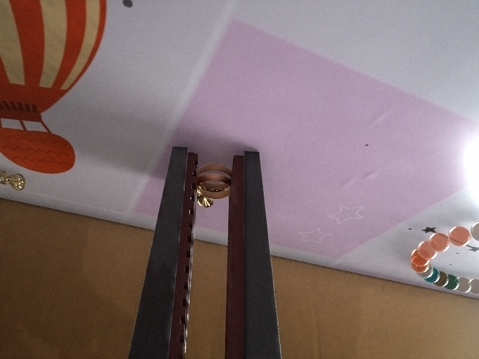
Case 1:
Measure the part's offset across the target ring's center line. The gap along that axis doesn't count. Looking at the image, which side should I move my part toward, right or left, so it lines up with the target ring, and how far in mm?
Right, 0.8 mm
